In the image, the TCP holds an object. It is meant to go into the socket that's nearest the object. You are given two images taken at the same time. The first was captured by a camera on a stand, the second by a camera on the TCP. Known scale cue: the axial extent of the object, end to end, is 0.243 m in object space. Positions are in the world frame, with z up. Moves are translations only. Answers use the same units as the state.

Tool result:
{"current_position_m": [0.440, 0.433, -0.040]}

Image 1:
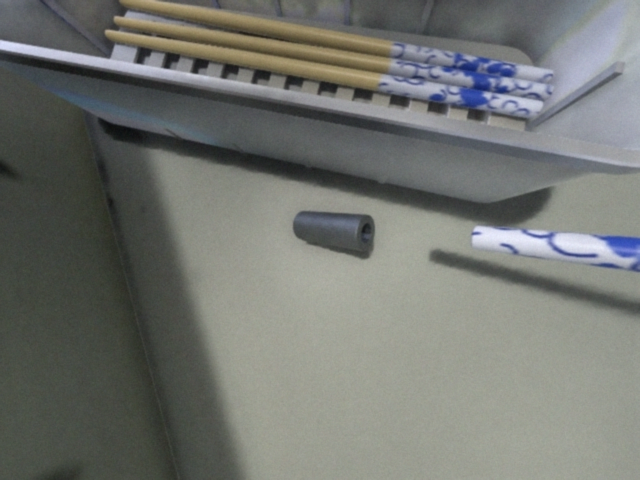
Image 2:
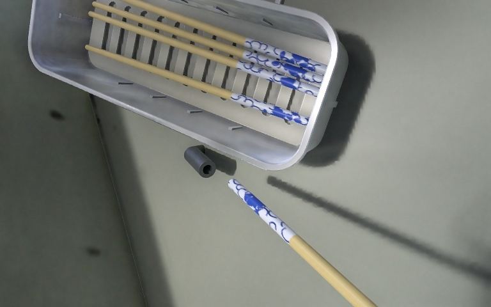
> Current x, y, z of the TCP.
[0.440, 0.433, -0.040]
